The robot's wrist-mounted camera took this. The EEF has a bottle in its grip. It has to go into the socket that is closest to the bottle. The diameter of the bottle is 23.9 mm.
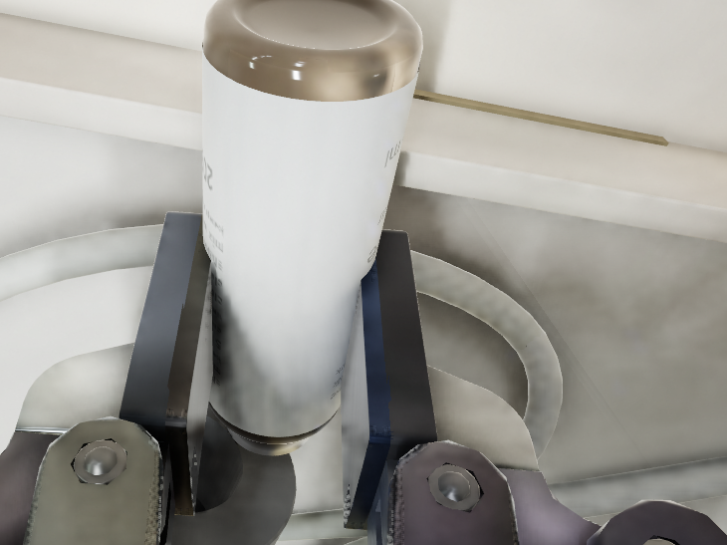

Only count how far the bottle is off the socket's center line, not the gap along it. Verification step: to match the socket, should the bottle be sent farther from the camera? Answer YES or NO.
NO
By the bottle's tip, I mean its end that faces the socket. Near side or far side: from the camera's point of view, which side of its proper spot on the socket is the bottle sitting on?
Far side
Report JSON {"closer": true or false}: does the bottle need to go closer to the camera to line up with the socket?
{"closer": true}
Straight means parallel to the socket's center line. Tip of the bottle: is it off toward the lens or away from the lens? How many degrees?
Away from the lens, 10.8°
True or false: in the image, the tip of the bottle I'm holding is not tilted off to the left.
True
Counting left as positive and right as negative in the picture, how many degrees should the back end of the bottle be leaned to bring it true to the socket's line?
-12.4°
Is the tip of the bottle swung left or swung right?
It's swung right.
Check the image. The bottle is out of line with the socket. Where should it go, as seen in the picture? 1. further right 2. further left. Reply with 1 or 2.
2
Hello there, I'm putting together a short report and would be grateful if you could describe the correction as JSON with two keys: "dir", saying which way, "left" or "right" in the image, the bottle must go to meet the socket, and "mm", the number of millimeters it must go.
{"dir": "left", "mm": 13.3}
